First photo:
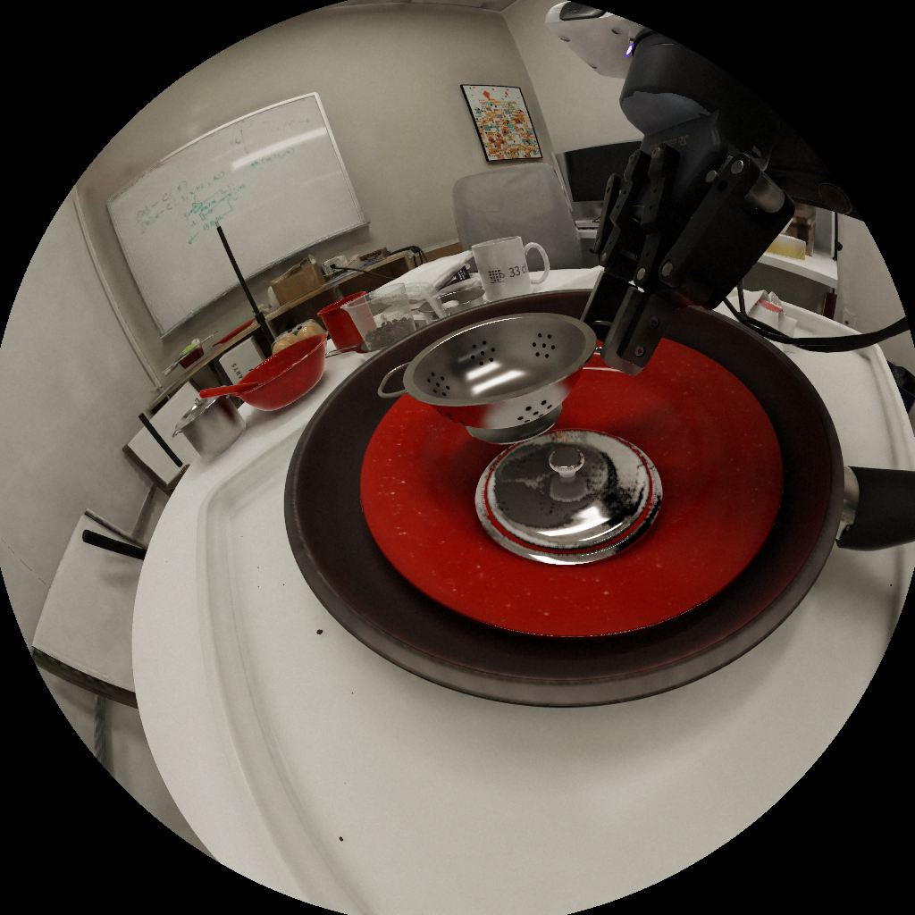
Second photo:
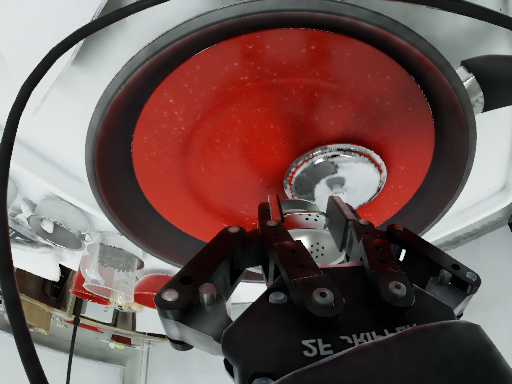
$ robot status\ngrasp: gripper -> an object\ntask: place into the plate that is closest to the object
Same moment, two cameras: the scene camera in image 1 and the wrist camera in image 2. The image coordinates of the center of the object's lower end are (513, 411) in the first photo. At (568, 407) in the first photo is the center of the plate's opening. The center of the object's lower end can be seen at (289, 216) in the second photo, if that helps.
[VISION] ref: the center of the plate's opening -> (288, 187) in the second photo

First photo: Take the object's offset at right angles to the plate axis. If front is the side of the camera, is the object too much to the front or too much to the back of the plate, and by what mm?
Too much to the front, 6 mm.
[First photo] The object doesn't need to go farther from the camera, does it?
Yes, it does.
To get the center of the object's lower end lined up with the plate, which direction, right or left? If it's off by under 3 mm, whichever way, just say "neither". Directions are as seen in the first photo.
Right
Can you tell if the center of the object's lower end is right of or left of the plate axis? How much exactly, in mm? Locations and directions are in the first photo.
Left, 33 mm
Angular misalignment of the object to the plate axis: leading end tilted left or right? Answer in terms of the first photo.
Right
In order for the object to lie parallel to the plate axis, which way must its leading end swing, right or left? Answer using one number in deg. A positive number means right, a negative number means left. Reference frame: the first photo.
-2
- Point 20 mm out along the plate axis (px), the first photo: (566, 378)
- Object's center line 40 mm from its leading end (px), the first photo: (496, 348)
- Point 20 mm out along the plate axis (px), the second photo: (290, 207)
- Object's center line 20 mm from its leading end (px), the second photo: (291, 235)
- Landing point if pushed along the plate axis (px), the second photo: (289, 210)
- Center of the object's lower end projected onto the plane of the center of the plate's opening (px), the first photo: (514, 421)
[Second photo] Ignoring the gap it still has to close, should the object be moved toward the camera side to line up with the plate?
Yes
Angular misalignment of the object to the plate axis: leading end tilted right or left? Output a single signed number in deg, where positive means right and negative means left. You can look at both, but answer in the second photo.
1
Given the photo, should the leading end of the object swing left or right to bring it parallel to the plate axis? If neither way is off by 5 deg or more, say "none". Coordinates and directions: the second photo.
none
